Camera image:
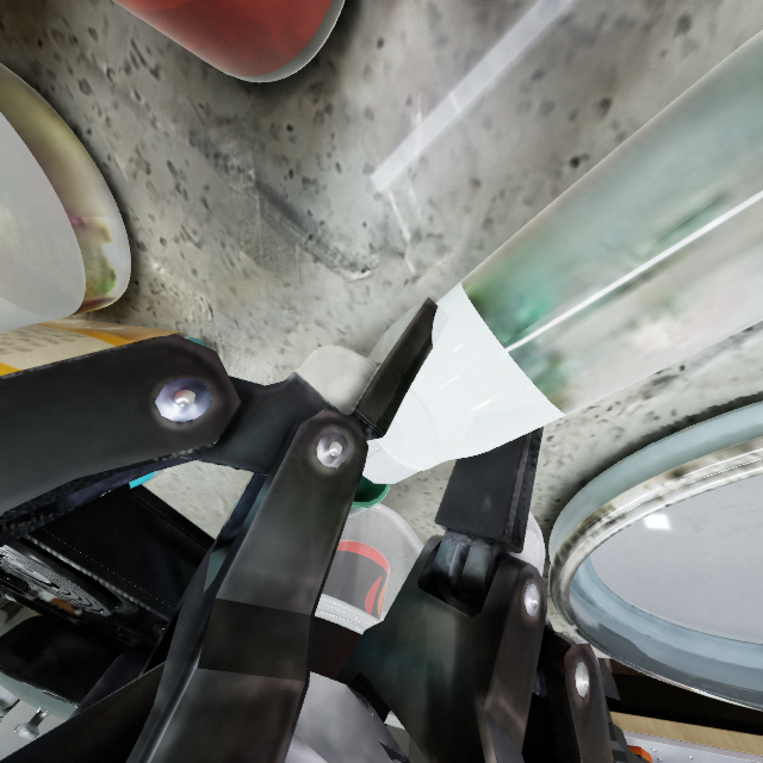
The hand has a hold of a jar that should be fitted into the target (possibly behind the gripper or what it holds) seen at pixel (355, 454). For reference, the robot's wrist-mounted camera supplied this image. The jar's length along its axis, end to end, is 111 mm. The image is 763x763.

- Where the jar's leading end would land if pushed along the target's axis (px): (347, 454)
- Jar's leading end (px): (374, 434)
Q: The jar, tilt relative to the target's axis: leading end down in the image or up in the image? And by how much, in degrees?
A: Up, 1 deg
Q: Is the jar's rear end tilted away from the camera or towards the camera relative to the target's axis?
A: Towards
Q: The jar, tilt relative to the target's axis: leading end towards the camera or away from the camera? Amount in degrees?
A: Away, 2 deg
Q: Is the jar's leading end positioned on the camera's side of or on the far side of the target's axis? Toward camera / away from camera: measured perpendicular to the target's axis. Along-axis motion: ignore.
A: Camera's side
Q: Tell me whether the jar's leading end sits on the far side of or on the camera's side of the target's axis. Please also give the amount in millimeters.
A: Camera's side, 3.7 mm
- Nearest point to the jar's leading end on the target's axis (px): (382, 435)
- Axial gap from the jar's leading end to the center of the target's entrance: 16.9 mm
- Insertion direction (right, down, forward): [-0.66, 0.57, 0.49]
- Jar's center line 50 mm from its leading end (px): (494, 353)
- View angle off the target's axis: 47 deg
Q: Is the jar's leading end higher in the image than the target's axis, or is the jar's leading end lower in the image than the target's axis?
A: Higher
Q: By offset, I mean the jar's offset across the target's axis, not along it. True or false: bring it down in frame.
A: True
